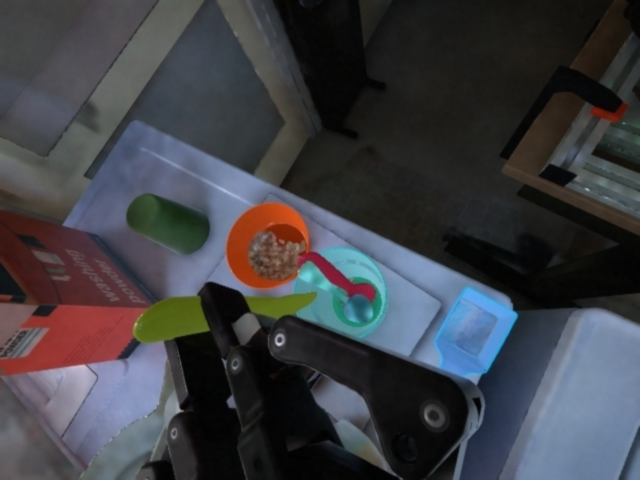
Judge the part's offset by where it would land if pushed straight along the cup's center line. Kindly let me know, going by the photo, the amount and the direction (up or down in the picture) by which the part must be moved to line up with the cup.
Up, 5.4 mm
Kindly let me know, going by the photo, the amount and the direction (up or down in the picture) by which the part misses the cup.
Down, 5.4 mm
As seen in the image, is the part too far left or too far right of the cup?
Too far left
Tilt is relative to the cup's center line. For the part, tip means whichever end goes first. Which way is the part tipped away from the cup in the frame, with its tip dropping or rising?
rising
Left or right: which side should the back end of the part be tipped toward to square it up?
Right
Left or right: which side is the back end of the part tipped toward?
Left
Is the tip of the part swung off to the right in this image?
Yes.
